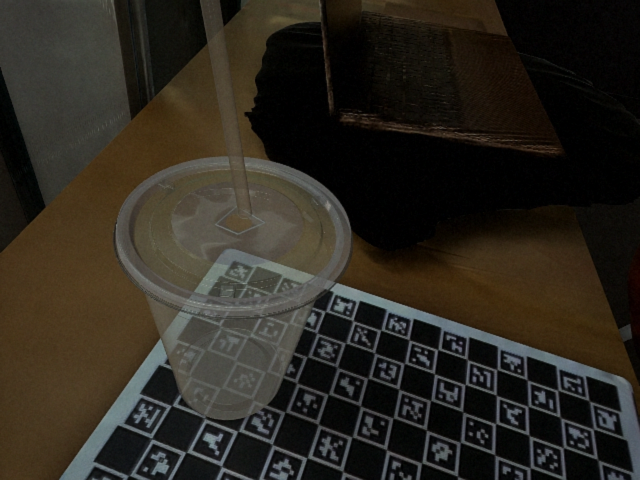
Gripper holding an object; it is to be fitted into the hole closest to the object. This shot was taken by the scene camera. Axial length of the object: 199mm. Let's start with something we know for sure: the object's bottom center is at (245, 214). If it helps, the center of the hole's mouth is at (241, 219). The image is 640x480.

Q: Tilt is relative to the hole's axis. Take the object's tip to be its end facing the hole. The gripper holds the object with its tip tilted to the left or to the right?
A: The tip is tilted to the right.

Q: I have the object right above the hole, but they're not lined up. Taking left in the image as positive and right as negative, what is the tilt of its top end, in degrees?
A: 8.4°

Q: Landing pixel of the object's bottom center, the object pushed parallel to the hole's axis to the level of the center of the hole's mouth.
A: (245, 218)

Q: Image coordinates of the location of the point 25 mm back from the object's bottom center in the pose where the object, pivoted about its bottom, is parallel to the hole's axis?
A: (247, 166)

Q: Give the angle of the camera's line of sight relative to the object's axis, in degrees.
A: 48.4

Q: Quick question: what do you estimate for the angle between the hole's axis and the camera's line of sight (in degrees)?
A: 49.1

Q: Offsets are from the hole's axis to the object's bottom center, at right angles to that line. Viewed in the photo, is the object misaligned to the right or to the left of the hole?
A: Right

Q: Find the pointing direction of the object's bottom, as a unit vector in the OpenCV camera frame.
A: [0.01, 0.70, 0.71]

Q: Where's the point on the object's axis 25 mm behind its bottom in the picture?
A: (237, 167)

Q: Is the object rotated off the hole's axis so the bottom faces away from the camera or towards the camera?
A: away

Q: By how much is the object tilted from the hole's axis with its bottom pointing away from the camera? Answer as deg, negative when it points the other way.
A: 1.8

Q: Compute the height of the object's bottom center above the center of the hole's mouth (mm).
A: 2

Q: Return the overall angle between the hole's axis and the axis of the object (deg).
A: 8.6
